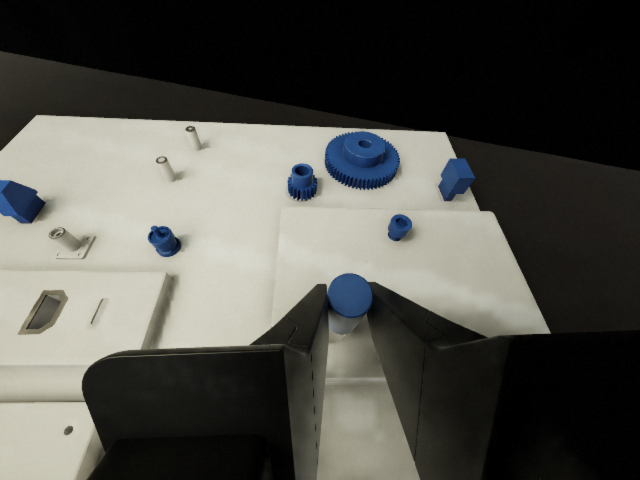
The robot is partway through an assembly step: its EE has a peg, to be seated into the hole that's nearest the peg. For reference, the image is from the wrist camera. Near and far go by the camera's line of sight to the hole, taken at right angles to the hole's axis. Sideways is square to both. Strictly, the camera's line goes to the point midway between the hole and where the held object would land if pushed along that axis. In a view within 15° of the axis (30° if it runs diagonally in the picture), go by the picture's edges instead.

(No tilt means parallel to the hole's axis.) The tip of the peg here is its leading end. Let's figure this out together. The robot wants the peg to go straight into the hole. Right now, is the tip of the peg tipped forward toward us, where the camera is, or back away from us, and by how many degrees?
Back away from us, 8 degrees.

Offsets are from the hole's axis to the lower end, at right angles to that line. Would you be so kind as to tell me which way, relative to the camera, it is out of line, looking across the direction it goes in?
Away from the camera

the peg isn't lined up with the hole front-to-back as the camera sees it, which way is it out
back, away from the camera

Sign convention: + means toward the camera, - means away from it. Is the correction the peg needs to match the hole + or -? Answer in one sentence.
The correction is +.

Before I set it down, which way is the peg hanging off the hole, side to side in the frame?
Right

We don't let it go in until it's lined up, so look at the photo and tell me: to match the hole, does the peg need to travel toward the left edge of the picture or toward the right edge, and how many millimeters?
Toward the left edge, 3.8 mm
